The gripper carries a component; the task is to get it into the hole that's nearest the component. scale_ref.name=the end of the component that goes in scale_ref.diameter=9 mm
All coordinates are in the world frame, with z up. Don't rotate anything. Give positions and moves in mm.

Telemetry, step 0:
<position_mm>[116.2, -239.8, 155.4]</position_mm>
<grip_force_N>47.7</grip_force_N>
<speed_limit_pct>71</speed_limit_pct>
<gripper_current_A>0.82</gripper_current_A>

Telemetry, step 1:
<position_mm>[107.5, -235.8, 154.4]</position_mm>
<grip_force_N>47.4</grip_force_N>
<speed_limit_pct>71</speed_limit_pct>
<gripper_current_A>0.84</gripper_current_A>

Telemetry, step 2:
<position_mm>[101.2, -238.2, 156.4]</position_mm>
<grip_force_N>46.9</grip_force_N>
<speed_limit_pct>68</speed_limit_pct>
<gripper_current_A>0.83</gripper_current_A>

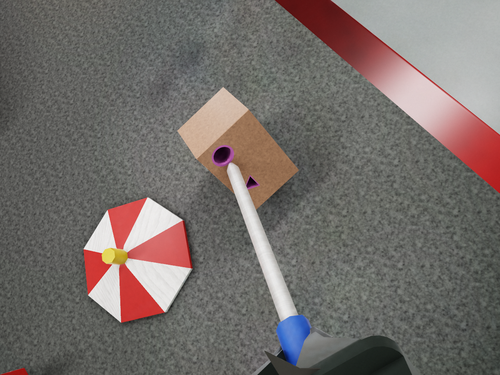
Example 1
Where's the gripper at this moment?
[101.2, -238.2, 156.4]
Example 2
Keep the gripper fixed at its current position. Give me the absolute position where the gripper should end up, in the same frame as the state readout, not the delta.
[101.2, -238.2, 156.4]
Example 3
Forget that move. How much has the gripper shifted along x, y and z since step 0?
[-15.0, 1.6, 1.0]
